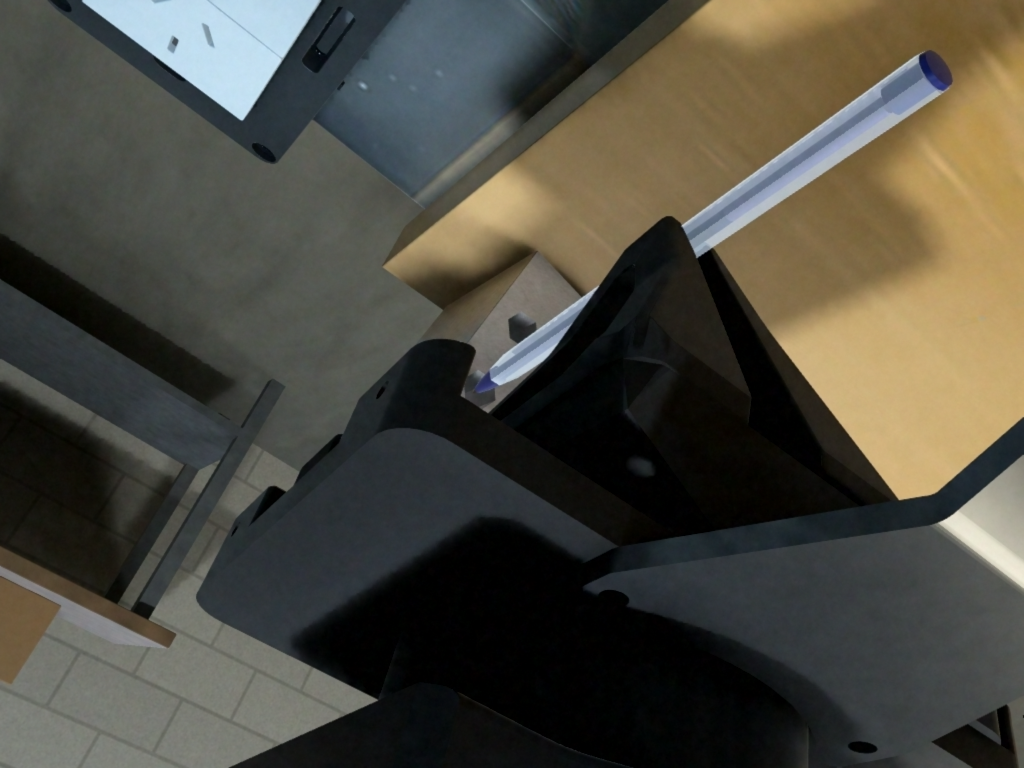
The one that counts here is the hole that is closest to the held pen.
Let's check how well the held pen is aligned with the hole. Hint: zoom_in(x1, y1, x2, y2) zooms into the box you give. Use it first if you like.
zoom_in(440, 340, 550, 450)
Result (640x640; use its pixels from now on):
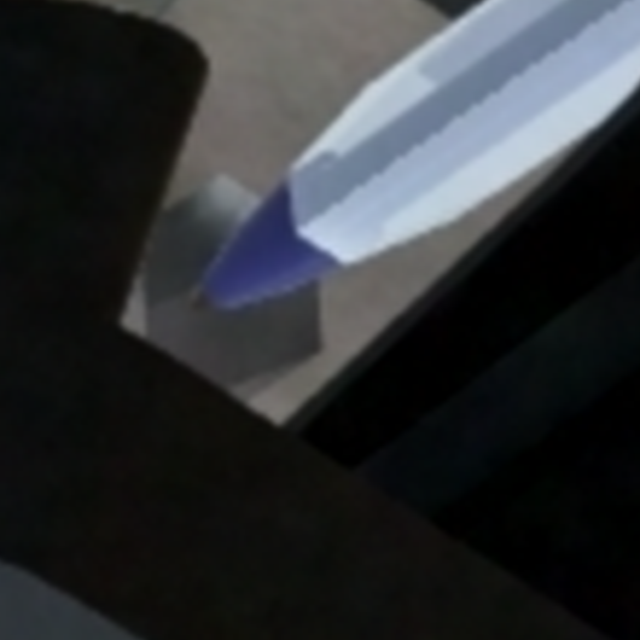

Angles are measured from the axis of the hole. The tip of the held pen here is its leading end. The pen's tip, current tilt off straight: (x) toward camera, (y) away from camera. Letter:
x

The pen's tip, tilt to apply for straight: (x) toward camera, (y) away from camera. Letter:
y

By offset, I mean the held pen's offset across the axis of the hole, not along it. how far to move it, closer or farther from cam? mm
farther, 2 mm

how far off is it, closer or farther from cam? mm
closer, 2 mm

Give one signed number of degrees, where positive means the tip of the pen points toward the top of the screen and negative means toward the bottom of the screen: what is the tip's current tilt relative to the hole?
-7

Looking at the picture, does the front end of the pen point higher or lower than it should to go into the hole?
lower
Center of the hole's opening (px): [231, 289]
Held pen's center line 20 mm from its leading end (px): [417, 150]
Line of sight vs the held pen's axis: 37 degrees
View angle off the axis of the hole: 34 degrees
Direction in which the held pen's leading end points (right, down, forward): [-0.53, 0.35, 0.77]
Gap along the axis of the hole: 0 mm
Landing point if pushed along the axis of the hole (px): [196, 304]
